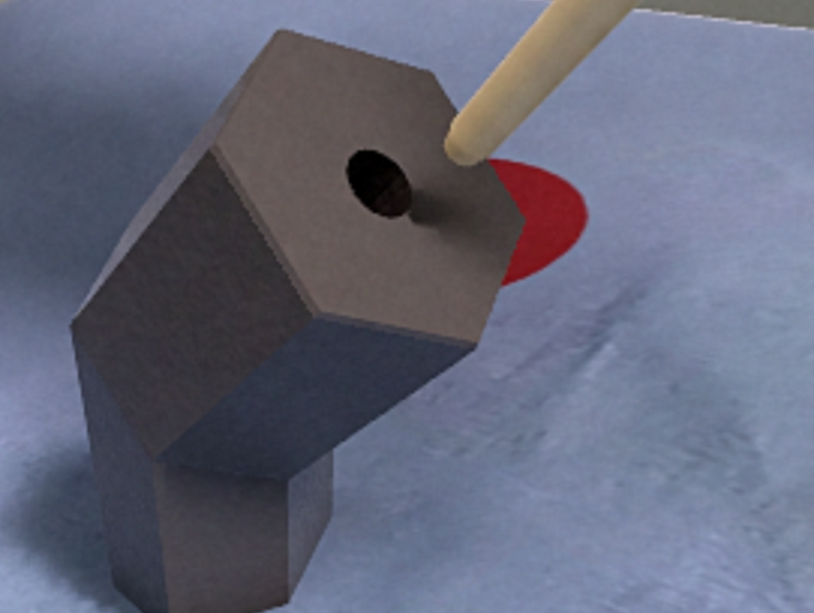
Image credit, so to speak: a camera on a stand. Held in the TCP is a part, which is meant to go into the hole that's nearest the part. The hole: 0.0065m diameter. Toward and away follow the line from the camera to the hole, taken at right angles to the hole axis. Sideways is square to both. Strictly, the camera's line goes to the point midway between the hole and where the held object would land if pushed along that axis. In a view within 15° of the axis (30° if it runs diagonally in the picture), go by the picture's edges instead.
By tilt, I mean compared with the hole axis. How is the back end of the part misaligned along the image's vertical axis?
Tilted up
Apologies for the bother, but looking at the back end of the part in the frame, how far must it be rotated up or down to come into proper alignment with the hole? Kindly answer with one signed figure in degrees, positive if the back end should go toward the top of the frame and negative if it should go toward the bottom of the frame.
-5°
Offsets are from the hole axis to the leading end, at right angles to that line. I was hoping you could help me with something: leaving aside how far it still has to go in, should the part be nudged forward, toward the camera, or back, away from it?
forward
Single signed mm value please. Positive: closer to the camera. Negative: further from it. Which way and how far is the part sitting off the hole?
-1
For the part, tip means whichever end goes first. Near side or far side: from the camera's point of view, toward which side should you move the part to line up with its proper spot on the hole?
Near side
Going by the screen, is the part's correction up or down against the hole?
The correction is up on the screen.
